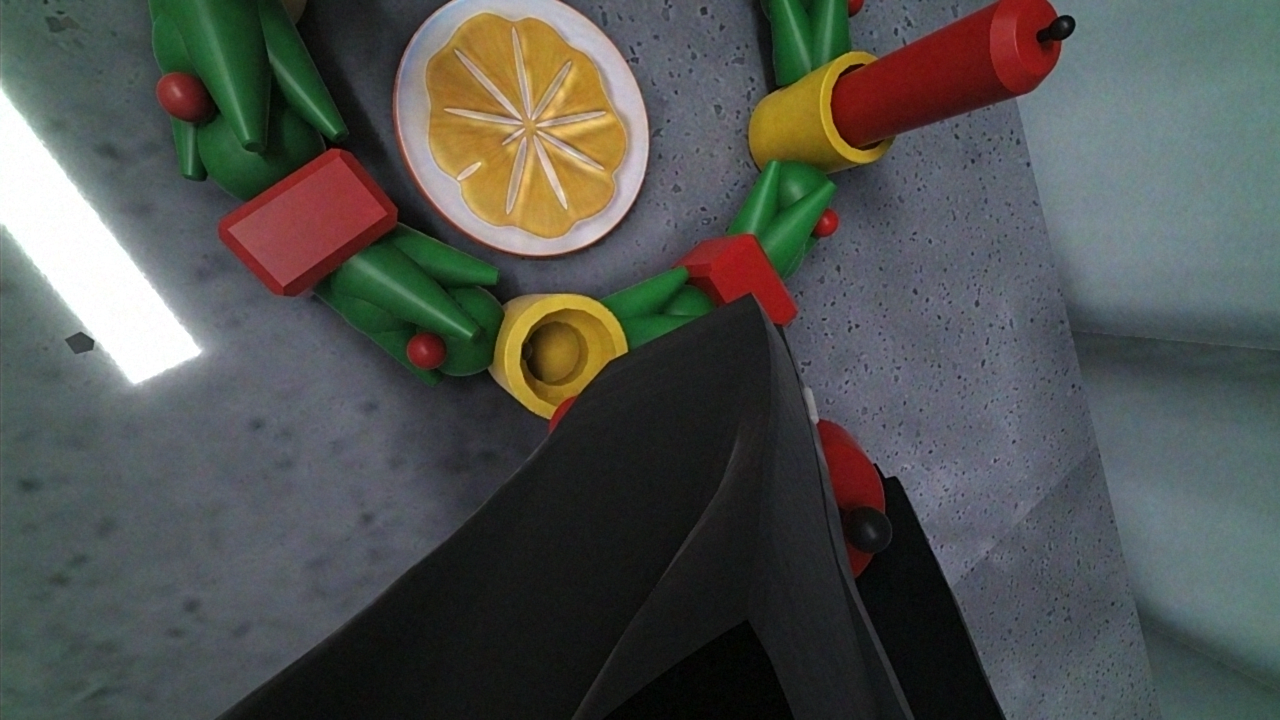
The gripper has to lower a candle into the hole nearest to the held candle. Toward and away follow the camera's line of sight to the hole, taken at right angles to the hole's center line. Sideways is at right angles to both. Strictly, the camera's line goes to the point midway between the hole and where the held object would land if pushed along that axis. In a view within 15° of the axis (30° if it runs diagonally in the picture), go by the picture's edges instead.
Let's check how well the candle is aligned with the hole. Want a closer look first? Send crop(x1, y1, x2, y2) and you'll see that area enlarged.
crop(390, 260, 750, 620)
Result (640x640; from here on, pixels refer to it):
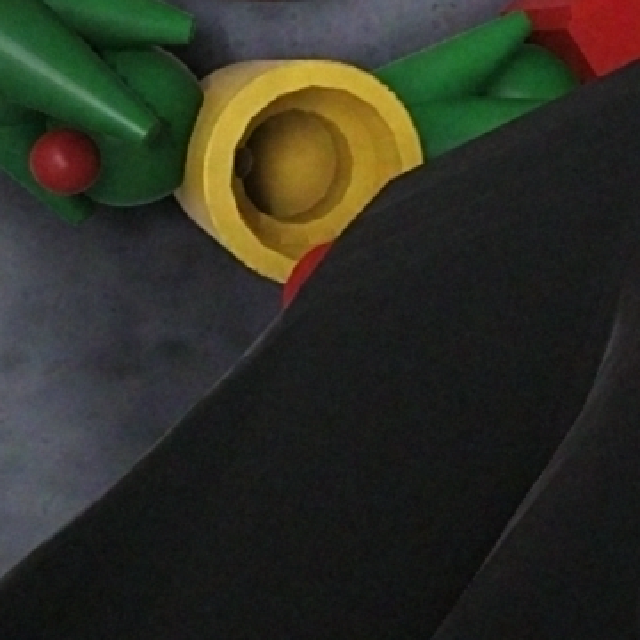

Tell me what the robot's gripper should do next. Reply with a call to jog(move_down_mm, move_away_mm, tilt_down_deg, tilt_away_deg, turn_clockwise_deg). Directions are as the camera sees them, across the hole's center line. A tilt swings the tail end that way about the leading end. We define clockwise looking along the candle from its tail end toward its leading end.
jog(-10.4, -6.2, 6, 0, 0)

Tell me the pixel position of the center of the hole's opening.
(319, 174)

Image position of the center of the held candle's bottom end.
(336, 298)

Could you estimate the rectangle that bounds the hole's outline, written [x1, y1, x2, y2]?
[231, 86, 401, 261]

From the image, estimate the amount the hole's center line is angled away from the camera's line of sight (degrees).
17.6 degrees

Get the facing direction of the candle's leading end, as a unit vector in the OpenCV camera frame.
[-0.45, -0.02, 0.89]

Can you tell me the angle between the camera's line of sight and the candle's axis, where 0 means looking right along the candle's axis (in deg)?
21.8 degrees

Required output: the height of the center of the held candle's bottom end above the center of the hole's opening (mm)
5.4 mm

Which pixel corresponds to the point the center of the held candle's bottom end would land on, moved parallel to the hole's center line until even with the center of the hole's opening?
(320, 287)

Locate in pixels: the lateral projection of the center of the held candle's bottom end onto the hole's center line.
(334, 180)
